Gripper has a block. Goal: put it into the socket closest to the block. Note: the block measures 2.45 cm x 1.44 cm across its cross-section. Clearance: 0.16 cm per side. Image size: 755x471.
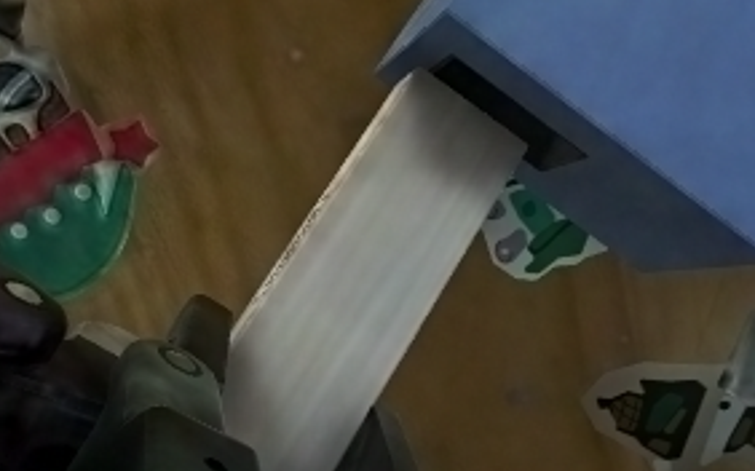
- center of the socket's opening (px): [499, 116]
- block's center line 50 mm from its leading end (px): [310, 351]
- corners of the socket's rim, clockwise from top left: [421, 82], [455, 57], [583, 153], [537, 168]
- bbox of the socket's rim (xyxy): [421, 57, 583, 168]
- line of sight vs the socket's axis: 67°
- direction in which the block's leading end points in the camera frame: [0.52, -0.79, 0.31]
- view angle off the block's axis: 69°
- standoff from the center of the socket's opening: 1 mm
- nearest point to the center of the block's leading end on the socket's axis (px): [495, 122]
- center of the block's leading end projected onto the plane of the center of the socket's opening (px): [465, 107]
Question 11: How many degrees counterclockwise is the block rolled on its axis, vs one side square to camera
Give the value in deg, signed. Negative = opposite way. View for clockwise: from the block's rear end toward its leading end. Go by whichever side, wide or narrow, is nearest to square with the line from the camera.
-10
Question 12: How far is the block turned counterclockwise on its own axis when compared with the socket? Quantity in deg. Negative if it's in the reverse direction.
1
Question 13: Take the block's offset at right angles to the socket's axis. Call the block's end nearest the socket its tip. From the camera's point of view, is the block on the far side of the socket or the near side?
The far side
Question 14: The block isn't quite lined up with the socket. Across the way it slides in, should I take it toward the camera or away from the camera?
toward
